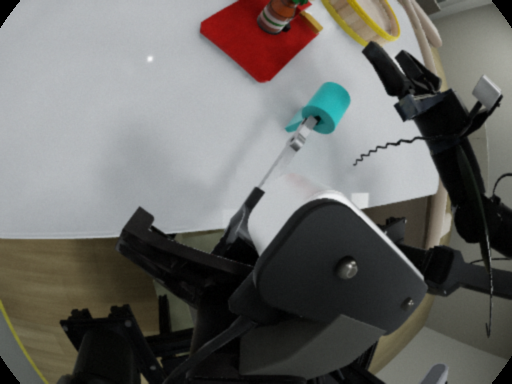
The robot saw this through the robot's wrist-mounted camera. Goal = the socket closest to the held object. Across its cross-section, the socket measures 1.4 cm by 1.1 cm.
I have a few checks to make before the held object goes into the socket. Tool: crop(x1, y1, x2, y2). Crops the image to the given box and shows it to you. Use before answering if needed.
crop(260, 80, 360, 180)
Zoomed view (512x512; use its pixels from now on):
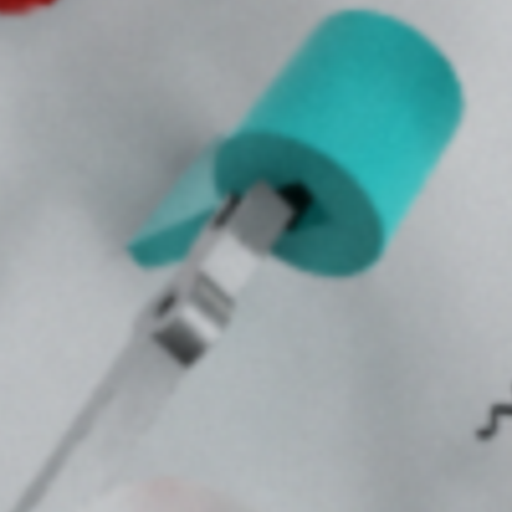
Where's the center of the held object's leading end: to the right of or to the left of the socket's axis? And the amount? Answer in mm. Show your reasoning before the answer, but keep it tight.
Leading end at (262,201), socket at (295,207)
Gap along the axis ≈ 2.1 mm
Pushed straight in, it lands at (266,194)
Its miss has a component of 30.9 px left
Scale that way ≈ 4.83 px/mm
Offset = 30.9 / 4.83 = 6.4 mm
Answer: left, 6.4 mm
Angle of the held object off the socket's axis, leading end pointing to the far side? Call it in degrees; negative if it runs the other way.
-6
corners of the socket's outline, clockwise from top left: (258,195), (301,180), (334,220), (290,233)
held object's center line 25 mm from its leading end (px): (202,289)
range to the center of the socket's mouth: 22.9 cm
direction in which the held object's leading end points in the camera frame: [0.57, -0.82, 0.10]
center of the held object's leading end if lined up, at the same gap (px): (290,214)
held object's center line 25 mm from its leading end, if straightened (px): (203,282)
